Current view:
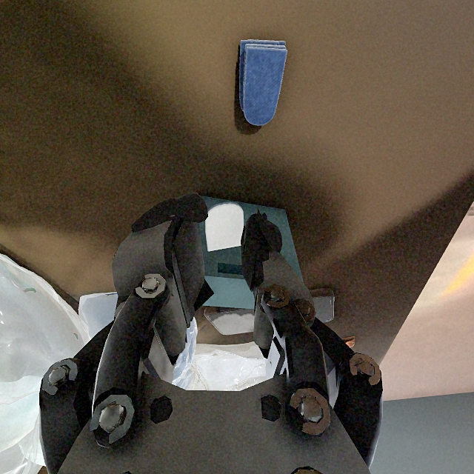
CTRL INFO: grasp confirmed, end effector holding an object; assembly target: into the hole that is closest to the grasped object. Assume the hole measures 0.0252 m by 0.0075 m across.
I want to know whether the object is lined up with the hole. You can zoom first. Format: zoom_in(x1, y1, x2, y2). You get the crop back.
zoom_in(140, 160, 290, 310)
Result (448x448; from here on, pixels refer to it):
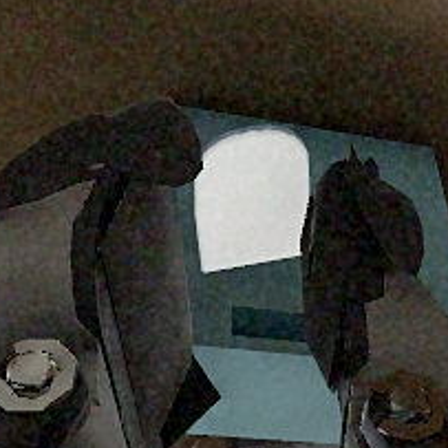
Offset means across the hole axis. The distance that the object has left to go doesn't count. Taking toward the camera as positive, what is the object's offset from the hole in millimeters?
8 mm
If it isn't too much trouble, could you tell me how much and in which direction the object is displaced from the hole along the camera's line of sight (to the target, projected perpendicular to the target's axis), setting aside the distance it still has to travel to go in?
8 mm toward the camera
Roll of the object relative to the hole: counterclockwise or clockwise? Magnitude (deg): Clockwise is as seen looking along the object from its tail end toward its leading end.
Counterclockwise, 11 deg
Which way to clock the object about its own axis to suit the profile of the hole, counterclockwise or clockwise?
Clockwise
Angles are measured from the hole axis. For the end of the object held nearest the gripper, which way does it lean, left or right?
left
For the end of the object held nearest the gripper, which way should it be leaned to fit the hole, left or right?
right
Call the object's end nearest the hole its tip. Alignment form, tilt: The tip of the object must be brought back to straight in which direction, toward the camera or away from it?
The tip must be brought back 13° toward the camera.
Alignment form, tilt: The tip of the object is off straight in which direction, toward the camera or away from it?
The tip is off straight by 13° away from the camera.
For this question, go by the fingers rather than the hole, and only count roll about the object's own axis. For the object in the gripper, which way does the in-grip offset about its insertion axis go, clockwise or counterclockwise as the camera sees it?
counterclockwise
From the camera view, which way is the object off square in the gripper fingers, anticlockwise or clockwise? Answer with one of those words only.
anticlockwise
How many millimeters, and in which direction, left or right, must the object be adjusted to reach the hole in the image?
11 mm, right
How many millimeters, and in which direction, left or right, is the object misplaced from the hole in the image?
11 mm, left
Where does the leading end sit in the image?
(254, 260)
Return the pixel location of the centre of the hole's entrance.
(289, 326)
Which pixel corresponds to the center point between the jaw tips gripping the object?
(253, 195)
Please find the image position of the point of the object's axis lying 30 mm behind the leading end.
(251, 159)
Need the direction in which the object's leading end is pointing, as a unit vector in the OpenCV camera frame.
[-0.02, 0.54, 0.84]
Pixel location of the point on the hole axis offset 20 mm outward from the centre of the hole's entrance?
(315, 269)
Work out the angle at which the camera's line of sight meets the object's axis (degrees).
31 deg
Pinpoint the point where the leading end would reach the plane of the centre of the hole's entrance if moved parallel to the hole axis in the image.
(227, 333)
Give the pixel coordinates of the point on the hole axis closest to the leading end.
(321, 254)
